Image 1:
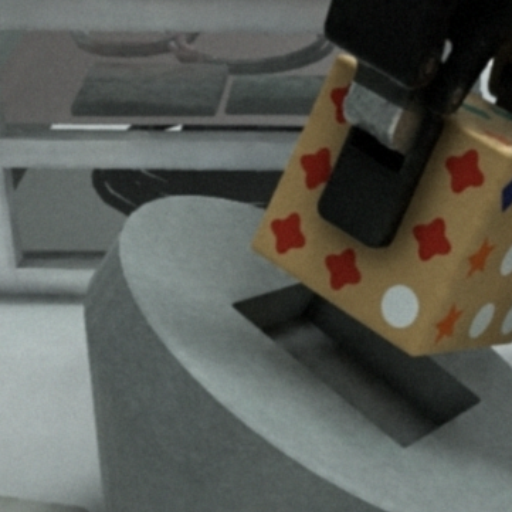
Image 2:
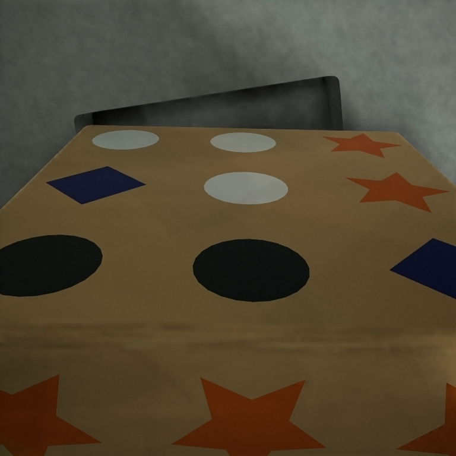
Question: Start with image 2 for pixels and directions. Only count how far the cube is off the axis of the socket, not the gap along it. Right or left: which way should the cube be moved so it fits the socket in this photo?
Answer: left
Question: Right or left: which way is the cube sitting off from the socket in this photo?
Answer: right
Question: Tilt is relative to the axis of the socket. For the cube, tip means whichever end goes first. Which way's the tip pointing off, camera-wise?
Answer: Toward the camera.
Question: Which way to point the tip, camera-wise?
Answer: Away from the camera.
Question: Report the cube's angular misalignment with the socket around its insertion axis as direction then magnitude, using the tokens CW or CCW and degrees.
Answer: CW 10
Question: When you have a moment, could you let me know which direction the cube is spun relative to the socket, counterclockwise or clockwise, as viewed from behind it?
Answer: Clockwise
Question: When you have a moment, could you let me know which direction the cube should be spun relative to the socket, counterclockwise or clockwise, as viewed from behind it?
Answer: Counterclockwise
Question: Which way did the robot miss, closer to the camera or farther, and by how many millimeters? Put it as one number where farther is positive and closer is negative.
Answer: +3.0 mm
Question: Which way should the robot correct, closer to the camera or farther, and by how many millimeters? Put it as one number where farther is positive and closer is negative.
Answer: -3.0 mm
